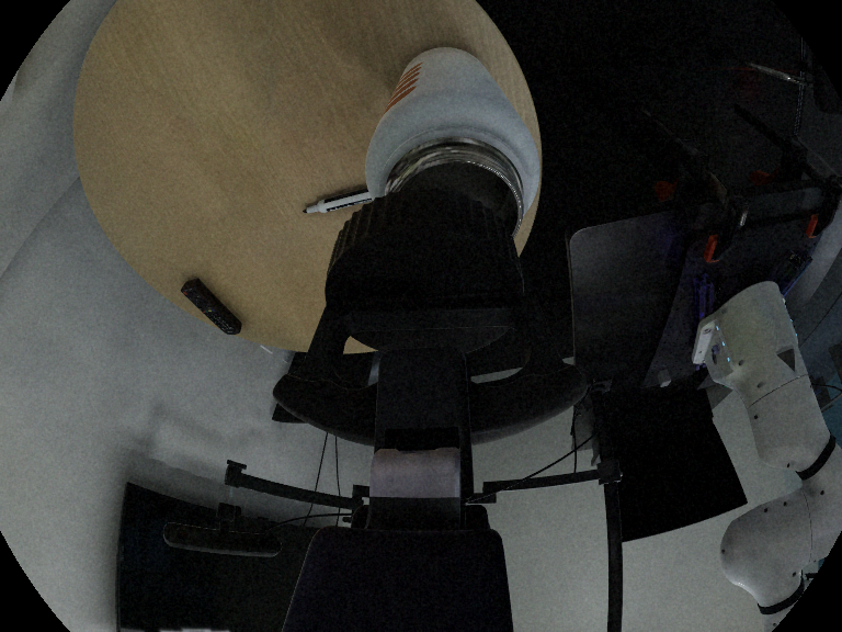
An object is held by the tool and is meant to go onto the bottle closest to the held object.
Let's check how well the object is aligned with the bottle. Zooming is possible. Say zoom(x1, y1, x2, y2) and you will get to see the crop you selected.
zoom(250, 130, 550, 430)
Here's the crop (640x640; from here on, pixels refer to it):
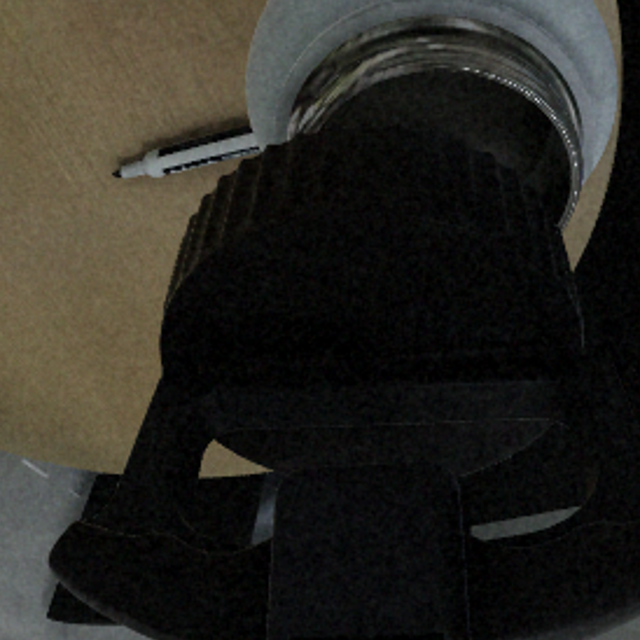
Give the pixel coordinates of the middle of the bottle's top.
(438, 191)
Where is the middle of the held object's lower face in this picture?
(373, 291)
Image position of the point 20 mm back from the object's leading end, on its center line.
(371, 380)
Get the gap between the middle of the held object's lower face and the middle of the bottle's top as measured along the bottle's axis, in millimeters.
25
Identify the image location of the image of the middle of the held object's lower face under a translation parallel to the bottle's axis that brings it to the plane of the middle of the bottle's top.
(377, 203)
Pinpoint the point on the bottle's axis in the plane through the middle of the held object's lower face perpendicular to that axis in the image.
(443, 279)
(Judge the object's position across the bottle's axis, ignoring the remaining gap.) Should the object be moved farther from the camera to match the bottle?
No
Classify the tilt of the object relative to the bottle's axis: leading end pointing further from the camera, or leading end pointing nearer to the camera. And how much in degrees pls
1 degree further
